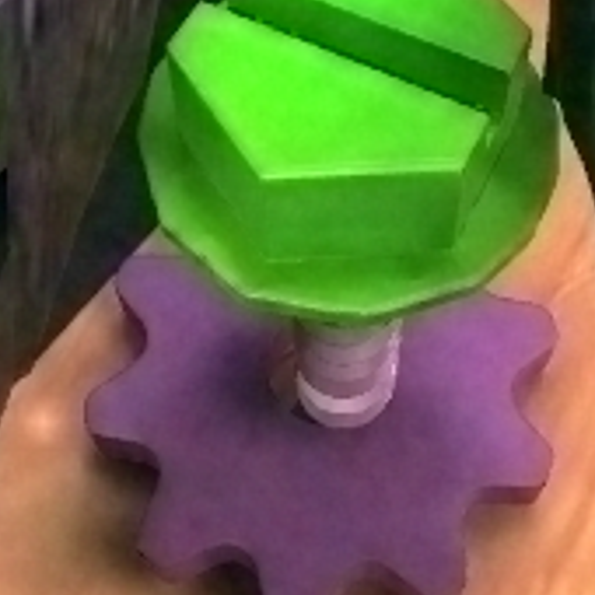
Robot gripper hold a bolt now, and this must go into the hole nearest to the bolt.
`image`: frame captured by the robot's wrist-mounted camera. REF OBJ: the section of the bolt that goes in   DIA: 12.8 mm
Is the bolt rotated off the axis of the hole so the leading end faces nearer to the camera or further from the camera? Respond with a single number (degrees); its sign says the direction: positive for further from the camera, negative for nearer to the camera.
-5
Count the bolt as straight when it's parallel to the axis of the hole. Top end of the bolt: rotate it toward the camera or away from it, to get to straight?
Toward
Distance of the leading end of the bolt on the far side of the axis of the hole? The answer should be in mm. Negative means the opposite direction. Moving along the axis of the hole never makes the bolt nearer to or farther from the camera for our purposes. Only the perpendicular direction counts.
-3.1
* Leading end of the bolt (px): [345, 381]
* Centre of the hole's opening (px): [325, 363]
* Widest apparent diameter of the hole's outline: 118 px
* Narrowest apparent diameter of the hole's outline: 114 px
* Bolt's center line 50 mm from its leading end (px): [349, 118]
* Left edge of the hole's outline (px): [266, 362]
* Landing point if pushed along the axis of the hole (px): [344, 391]
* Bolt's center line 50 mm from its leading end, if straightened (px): [353, 170]
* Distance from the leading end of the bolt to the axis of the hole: 3.8 mm
